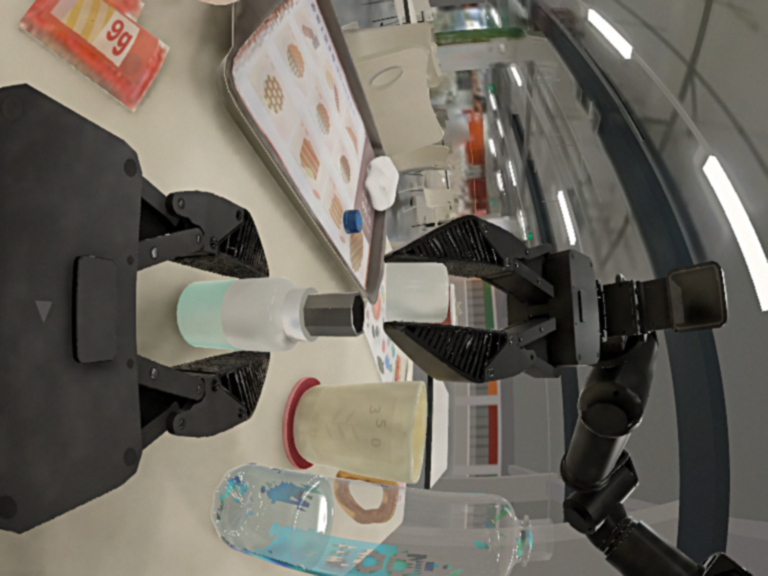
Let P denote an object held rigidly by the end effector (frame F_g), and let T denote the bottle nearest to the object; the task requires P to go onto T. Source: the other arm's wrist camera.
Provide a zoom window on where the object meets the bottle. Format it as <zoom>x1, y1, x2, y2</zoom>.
<zoom>290, 220, 450, 380</zoom>
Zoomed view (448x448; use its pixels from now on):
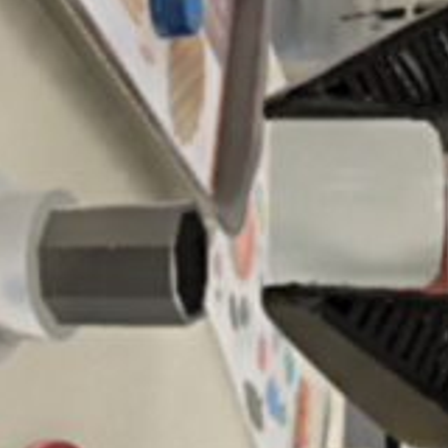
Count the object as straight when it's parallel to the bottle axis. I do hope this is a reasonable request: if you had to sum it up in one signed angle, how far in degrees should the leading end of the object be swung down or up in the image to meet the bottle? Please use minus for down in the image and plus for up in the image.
-2°
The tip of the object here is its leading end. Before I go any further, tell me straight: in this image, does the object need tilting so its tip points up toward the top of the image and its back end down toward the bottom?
No
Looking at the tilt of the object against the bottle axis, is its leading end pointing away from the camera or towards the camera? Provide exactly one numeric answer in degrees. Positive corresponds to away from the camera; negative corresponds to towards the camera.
-13
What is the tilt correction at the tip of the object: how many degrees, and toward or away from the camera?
13° away from the camera
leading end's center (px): [270, 203]
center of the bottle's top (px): [191, 263]
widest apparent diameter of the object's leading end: 168 px
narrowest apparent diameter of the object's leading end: 4 px
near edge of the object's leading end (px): [268, 201]
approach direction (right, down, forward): [-0.97, 0.04, 0.25]
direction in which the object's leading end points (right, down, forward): [-1.00, 0.00, 0.03]
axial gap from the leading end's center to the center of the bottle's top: 15 mm
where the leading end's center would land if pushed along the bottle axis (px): [184, 206]
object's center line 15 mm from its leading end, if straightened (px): [363, 200]
